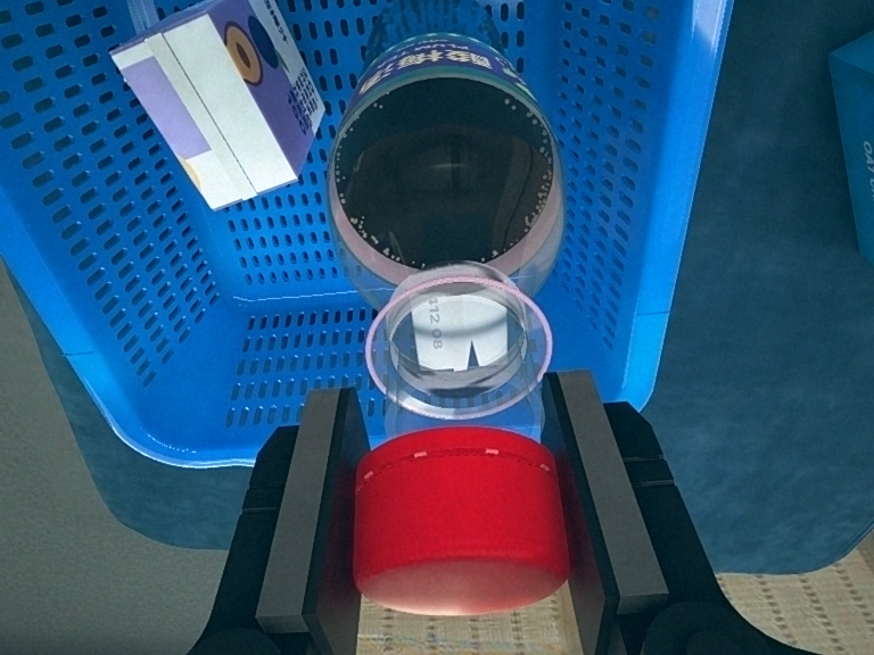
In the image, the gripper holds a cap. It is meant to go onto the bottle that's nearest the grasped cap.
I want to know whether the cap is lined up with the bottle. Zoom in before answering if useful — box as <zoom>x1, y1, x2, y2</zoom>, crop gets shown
<zoom>330, 280, 670, 620</zoom>
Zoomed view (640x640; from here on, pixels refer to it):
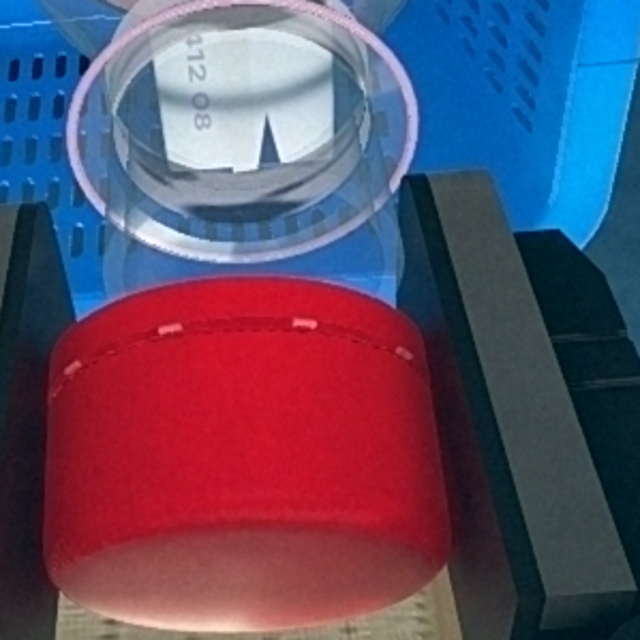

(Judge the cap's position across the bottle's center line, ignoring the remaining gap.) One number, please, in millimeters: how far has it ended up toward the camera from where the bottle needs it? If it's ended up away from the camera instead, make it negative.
-5.7 mm

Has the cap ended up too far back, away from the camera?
Yes

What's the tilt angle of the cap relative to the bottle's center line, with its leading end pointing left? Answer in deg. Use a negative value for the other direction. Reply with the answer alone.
-1

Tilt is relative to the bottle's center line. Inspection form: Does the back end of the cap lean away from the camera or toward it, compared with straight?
The back end leans 13° away from the camera.

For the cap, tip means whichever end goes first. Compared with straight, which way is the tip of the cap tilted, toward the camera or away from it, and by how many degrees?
Toward the camera, 13°

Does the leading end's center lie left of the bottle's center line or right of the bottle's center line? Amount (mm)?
Left, 1.9 mm
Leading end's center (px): [237, 366]
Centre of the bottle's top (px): [253, 274]
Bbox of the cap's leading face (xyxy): [51, 274, 423, 438]
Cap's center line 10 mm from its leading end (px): [243, 489]
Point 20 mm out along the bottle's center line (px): [272, 494]
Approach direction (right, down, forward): [-0.03, -0.62, 0.79]
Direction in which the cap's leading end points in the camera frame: [-0.03, -0.78, 0.63]
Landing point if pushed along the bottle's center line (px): [234, 321]
